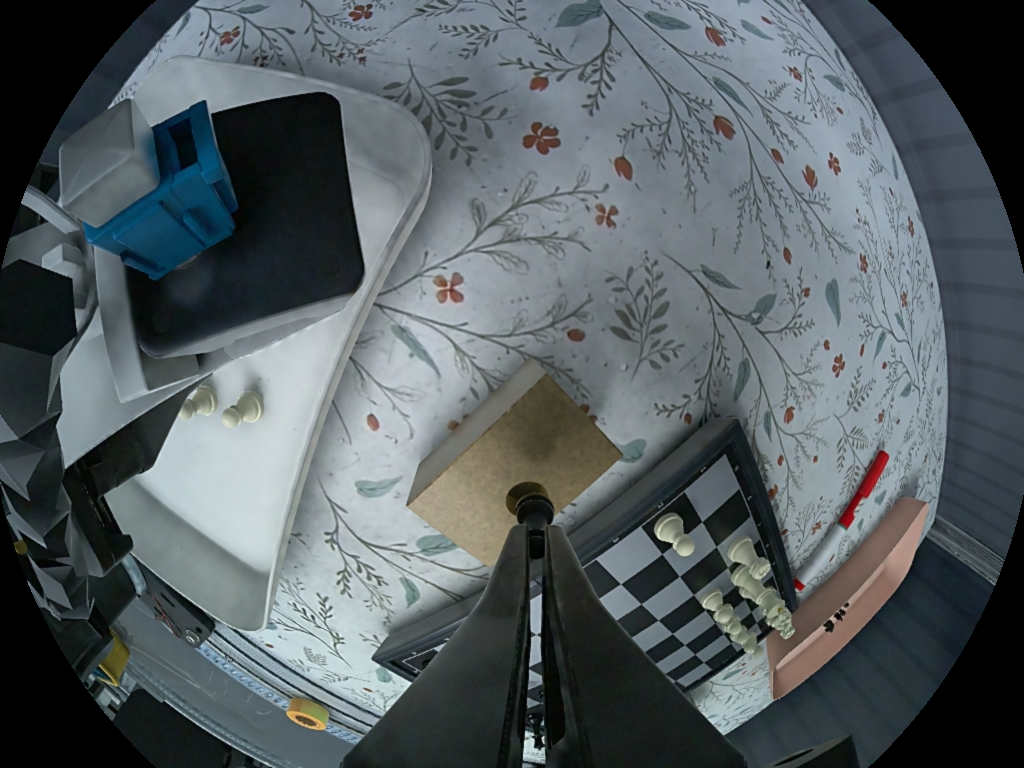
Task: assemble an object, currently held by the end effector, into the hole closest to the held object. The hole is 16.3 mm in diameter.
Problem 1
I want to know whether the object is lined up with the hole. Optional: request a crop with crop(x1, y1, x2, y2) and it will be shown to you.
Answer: crop(420, 400, 620, 600)
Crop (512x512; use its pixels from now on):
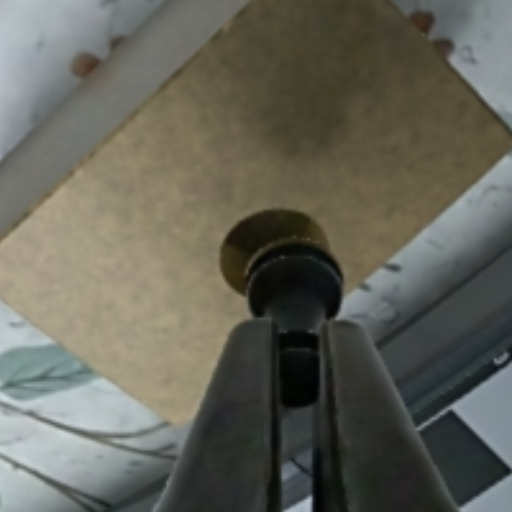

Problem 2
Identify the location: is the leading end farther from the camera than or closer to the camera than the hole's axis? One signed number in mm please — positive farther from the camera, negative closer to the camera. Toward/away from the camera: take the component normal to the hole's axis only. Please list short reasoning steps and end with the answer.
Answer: Leading end at (294, 277), hole at (274, 256)
Gap along the axis ≈ 17.9 mm
Pushed straight in, it lands at (274, 210)
Its miss has a component of 45.2 px closer to the camera
Scale that way ≈ 5.85 px/mm
Offset = 45.2 / 5.85 = 7.7 mm
Final answer: -7.7

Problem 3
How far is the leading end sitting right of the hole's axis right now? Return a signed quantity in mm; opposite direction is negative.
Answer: 1.8

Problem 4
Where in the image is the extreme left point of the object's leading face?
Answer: (246, 286)

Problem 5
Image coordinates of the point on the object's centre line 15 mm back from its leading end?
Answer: (296, 347)

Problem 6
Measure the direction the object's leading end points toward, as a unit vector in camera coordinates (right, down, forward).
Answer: [0.04, -0.22, 0.98]

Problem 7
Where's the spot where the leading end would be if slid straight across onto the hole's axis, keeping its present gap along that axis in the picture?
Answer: (293, 327)

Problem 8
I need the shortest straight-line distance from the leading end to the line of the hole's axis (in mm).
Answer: 7.9
